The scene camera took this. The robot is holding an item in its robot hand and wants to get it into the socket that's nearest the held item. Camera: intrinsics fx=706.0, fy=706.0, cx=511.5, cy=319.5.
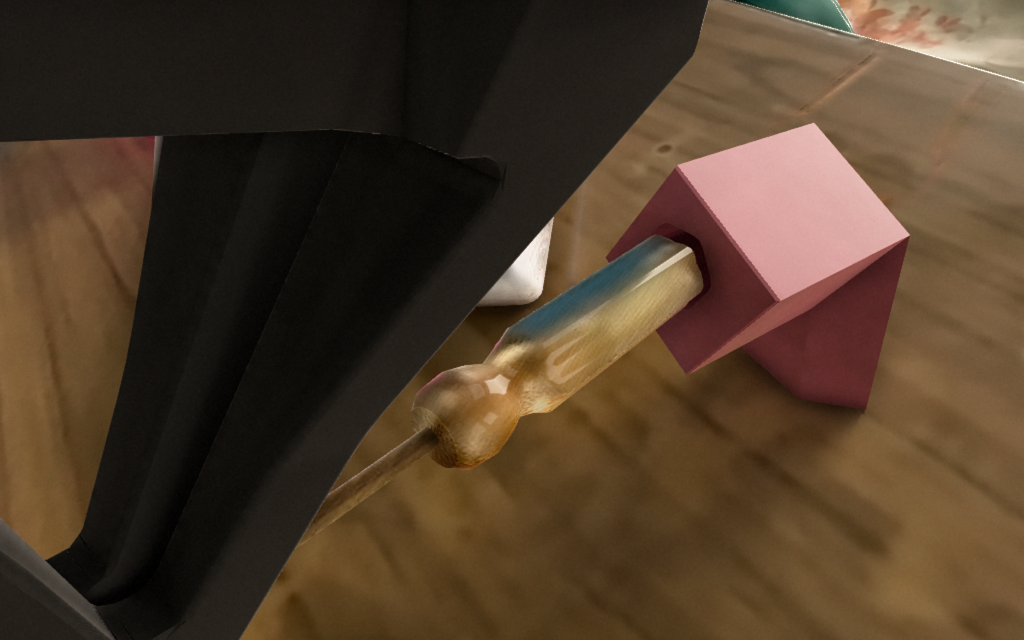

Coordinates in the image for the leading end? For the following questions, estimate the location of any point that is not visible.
[677, 265]

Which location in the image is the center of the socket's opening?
[675, 266]

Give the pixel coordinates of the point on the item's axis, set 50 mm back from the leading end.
[467, 414]

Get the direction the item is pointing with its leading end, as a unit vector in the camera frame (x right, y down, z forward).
[0.68, -0.43, 0.59]

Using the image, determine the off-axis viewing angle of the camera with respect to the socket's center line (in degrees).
46 degrees

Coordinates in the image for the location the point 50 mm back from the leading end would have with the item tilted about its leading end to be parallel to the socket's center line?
[426, 369]

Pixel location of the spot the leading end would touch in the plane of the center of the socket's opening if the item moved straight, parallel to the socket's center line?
[683, 262]

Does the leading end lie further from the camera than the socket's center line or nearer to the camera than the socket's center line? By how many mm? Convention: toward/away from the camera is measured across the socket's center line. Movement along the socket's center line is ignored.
nearer, 2 mm

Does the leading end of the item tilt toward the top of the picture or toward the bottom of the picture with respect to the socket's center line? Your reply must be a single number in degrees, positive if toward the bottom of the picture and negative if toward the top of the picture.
-9

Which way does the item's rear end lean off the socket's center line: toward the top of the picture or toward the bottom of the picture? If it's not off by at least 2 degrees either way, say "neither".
down

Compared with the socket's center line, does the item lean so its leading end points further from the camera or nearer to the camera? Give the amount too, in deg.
further, 6 degrees

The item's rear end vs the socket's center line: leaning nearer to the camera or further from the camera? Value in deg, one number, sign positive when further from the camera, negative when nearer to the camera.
-6

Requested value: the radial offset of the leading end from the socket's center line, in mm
2 mm
